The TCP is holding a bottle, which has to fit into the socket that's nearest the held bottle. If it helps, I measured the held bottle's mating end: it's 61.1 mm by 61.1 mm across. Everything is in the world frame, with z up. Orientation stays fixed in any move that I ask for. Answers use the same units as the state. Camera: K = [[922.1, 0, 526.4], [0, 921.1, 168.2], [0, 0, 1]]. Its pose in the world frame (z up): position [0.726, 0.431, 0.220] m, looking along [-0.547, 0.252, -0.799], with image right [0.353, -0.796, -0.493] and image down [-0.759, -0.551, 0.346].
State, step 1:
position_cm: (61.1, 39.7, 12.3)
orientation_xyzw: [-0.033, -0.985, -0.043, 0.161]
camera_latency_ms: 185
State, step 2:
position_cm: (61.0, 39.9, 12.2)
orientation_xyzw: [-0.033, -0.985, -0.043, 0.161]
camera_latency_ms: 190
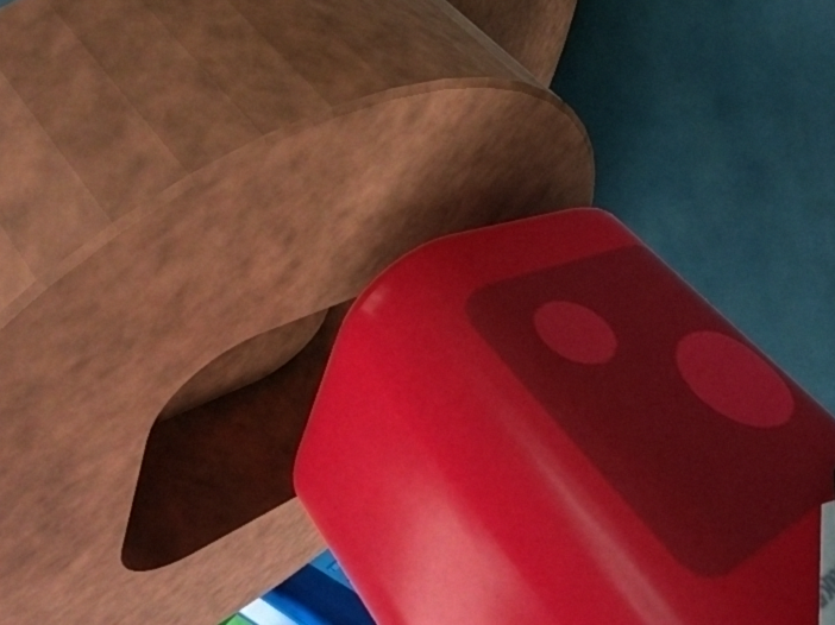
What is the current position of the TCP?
(61.0, 39.9, 12.2)
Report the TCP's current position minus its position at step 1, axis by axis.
(-0.1, 0.2, -0.1)
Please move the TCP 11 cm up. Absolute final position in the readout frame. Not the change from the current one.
(61.0, 39.9, 23.2)
